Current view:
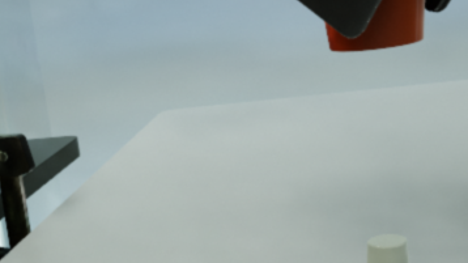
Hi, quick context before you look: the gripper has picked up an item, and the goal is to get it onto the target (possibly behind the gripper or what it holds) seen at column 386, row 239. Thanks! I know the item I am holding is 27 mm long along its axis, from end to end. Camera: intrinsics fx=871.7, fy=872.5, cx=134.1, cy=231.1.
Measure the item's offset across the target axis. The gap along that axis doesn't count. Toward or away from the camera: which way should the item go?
Toward the camera
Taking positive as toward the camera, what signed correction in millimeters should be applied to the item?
+4.9 mm
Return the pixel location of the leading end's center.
(376, 44)
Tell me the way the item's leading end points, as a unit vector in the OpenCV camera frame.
[0.14, 0.95, 0.27]
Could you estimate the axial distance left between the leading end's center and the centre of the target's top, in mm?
32.5 mm
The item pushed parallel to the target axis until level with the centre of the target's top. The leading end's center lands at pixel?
(386, 230)
